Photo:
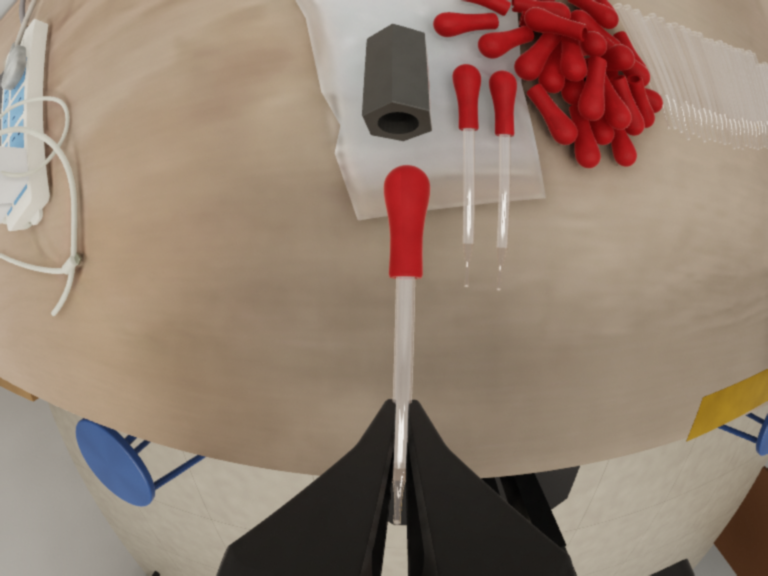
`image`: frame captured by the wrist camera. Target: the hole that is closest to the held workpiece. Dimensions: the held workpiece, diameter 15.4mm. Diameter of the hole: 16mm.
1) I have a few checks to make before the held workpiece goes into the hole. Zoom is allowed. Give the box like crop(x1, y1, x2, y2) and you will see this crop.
crop(180, 0, 530, 350)
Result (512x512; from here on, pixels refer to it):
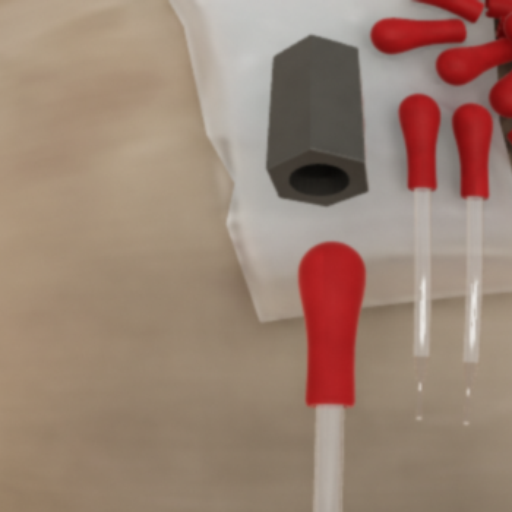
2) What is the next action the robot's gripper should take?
Shift the held workpiece 0.3 cm left and 1.0 cm to the far side. Then slide it straight in.
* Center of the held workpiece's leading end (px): (332,244)
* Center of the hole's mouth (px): (319,180)
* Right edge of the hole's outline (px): (349,181)
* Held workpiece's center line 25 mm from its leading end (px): (331,348)
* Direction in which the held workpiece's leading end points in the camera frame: [0.03, -1.00, 0.09]
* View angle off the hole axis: 57°
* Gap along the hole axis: 2.4 cm
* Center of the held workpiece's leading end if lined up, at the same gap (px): (319,260)
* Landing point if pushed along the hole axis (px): (331,160)
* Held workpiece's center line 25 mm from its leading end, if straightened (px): (332,349)
